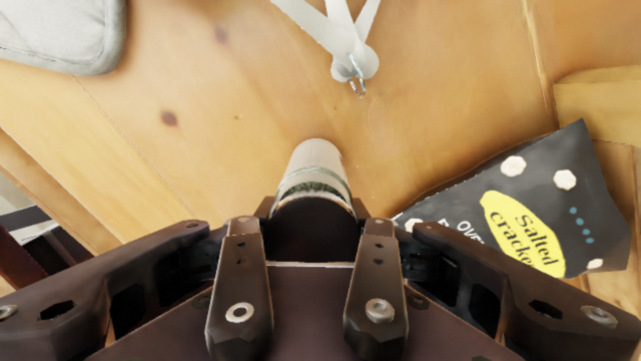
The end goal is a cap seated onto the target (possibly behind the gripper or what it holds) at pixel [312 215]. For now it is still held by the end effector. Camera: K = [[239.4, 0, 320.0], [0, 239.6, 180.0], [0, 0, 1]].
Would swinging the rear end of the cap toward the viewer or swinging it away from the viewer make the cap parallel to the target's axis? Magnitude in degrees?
Away, 9°

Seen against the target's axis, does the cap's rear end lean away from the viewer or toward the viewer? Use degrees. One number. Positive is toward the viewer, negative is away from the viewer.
9

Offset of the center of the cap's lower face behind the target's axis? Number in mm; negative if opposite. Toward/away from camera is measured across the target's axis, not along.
6.3

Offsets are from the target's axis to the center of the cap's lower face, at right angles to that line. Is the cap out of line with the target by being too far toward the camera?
No
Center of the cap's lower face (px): (312,232)
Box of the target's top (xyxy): [273, 179, 351, 247]
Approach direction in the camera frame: [0.00, -0.37, 0.93]
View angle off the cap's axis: 25°
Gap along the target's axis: 5.4 mm
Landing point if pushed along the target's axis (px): (313,226)
